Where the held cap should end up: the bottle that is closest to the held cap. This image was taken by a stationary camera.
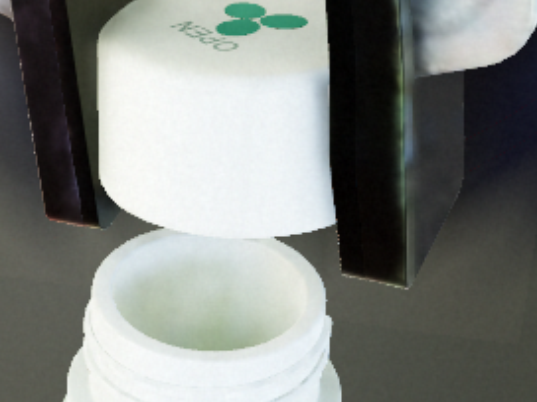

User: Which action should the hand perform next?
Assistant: Swing the held cap's top 2° right and 9° closer to the camera, pivoting on its lower end. Shift the held cap 2.8 mm left and 5.0 mm closer to the camera. Then push it straight on.
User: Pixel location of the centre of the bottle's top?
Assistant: (209, 289)
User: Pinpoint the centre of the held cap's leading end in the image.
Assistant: (241, 180)
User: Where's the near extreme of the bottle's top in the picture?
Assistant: (204, 363)
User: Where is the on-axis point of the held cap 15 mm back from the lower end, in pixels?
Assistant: (243, 47)
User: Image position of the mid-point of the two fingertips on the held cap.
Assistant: (252, 204)
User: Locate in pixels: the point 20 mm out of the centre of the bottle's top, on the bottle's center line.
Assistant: (217, 131)
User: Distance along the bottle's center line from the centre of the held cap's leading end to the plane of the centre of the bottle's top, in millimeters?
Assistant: 10.9 mm
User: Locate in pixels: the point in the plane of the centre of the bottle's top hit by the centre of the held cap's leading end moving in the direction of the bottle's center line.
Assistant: (236, 263)
